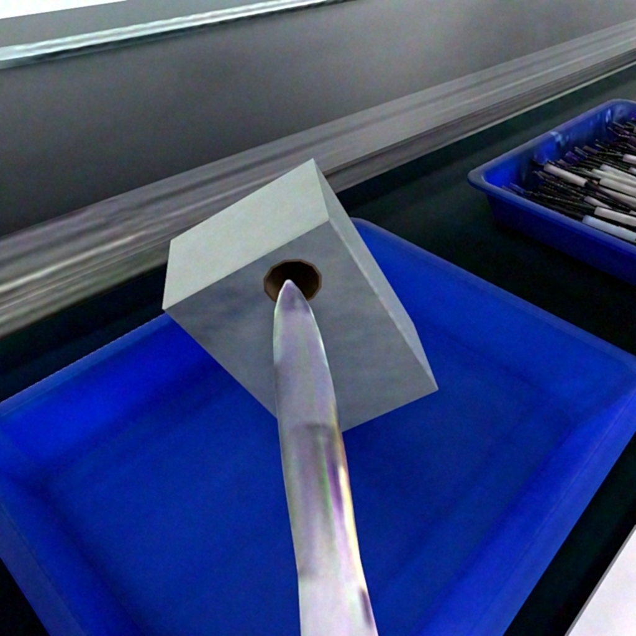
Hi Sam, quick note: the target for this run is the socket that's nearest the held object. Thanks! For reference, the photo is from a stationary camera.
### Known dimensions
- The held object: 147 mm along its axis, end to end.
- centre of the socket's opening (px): [292, 283]
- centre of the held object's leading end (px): [288, 282]
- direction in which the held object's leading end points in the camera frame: [-0.12, -0.64, 0.76]
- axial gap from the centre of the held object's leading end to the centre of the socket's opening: 0.31 cm
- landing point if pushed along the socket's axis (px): [287, 276]
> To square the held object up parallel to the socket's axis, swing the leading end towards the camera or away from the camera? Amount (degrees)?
towards, 1 degree
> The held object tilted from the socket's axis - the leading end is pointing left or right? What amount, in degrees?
0 degrees
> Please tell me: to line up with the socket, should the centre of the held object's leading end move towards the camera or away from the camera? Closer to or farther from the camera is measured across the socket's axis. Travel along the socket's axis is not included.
away
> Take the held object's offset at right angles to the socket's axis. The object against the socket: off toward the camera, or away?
toward the camera
